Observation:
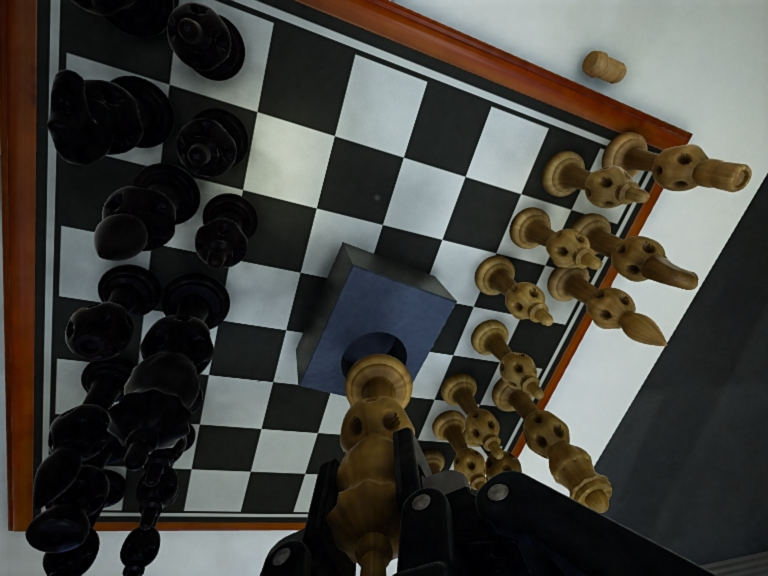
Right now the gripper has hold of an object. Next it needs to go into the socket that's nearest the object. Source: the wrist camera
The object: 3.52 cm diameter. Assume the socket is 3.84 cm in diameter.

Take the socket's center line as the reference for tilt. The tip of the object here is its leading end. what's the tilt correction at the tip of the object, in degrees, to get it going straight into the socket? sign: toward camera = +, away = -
+17°
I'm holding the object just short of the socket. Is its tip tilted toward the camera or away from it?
Away from the camera.
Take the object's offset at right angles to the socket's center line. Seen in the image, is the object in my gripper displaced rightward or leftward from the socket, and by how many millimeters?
Leftward, 2.0 mm
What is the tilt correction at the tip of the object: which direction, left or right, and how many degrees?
Left, 8°
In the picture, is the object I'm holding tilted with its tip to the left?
No
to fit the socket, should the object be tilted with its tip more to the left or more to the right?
left
